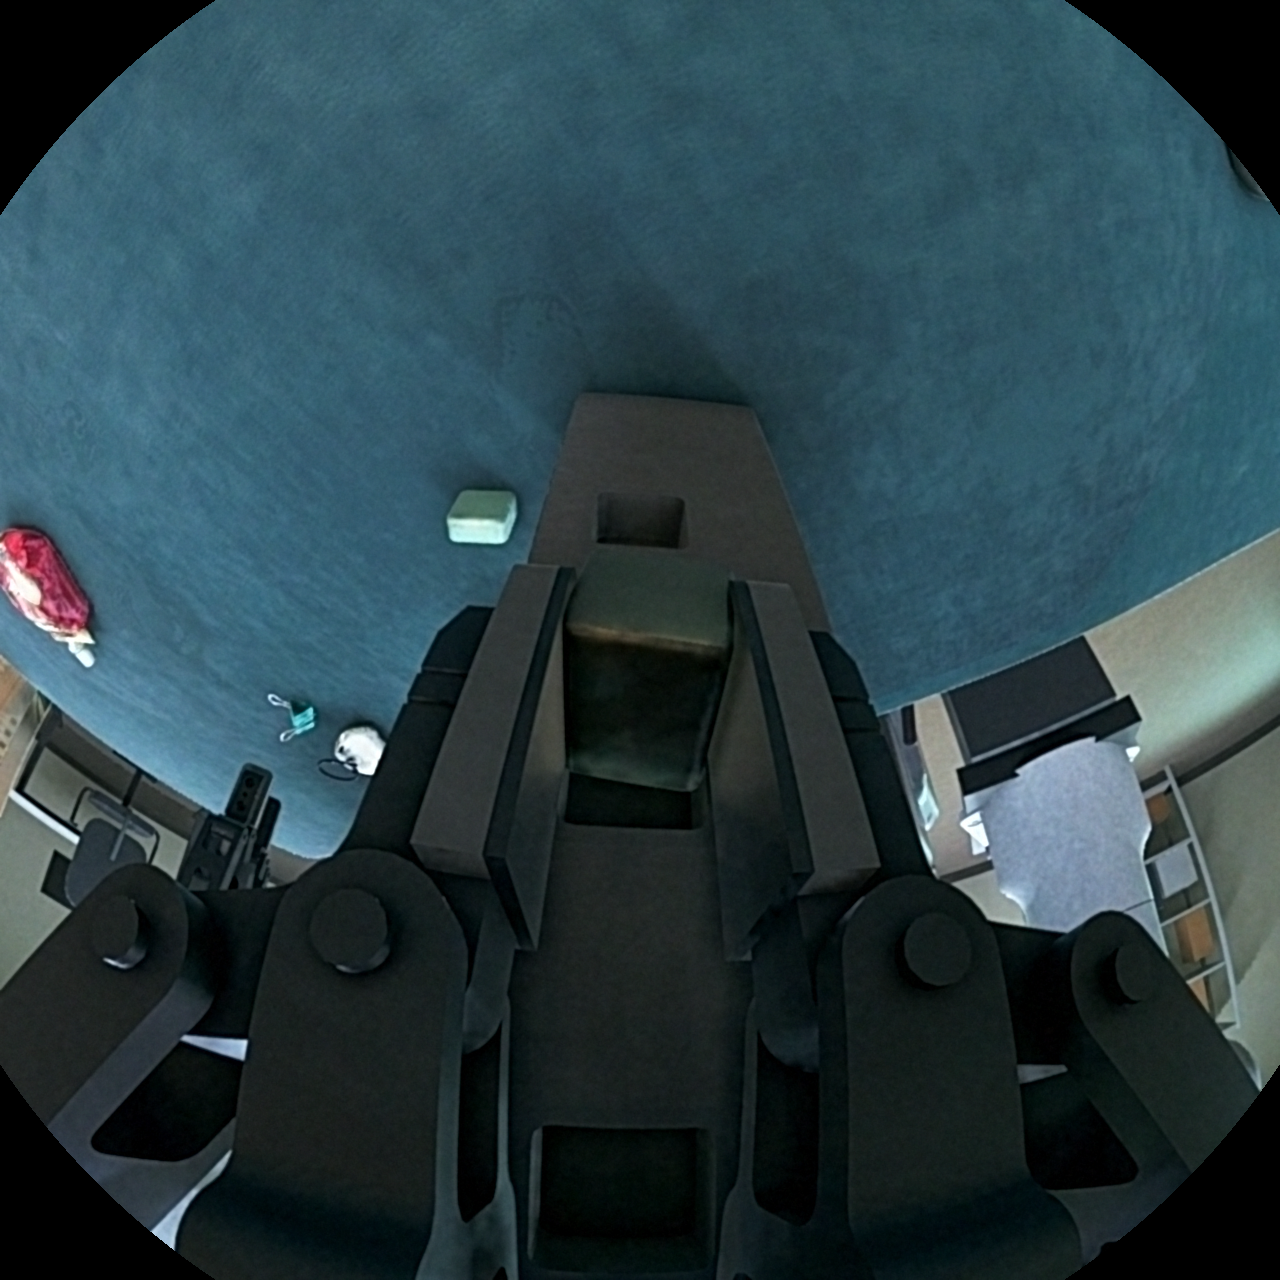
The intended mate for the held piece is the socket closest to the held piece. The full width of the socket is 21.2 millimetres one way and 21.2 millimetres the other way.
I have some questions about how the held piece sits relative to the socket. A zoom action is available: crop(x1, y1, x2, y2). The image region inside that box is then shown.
crop(420, 510, 840, 930)
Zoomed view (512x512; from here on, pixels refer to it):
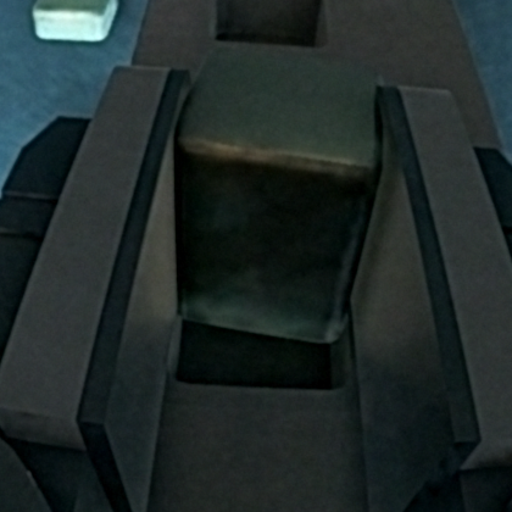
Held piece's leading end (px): (265, 273)
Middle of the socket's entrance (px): (261, 307)
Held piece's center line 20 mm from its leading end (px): (283, 124)
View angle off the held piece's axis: 43.4°
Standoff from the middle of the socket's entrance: 7.7 mm
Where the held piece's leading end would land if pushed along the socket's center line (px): (261, 306)
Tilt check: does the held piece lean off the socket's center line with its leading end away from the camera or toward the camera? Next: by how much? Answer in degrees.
Toward, 11.1°
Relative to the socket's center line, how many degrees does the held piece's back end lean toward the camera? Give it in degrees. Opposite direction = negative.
-11.1
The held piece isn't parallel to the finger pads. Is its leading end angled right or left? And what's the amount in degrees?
Left, 0.5°
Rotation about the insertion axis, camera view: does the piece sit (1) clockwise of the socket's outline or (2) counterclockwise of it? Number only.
1
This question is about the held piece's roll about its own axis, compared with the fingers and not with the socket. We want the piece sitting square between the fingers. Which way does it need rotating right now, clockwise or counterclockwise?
It needs rotating counterclockwise, by 7.4°.
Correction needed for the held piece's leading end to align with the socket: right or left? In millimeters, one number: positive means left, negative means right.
0.0
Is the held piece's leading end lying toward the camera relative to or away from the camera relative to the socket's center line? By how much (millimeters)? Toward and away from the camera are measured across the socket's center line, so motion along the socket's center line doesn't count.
Away, 0.1 mm
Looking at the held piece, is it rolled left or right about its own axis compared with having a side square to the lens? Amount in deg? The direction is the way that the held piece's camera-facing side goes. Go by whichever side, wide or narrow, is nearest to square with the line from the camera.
Left, 3.7°
